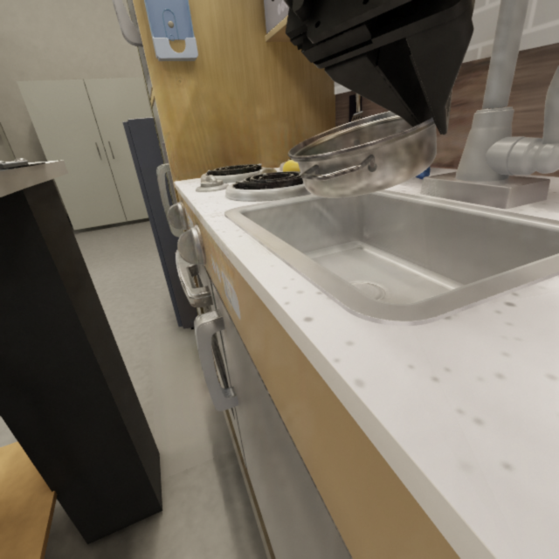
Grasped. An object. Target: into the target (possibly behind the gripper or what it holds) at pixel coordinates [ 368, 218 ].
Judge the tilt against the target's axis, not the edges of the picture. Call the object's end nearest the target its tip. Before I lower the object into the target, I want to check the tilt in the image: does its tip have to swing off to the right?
No
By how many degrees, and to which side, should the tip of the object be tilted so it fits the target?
11° to the left
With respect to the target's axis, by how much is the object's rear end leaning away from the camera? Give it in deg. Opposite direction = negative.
-8
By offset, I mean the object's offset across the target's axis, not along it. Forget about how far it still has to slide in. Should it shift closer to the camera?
No
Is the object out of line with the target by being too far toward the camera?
Yes
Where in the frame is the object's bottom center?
(367, 175)
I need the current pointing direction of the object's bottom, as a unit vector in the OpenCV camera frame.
[0.30, 0.82, 0.49]
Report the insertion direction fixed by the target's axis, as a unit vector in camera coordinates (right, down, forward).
[0.09, 0.90, 0.43]
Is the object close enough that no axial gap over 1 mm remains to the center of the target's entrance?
no
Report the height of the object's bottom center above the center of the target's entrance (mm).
37.3
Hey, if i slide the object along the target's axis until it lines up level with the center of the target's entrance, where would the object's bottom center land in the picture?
(365, 227)
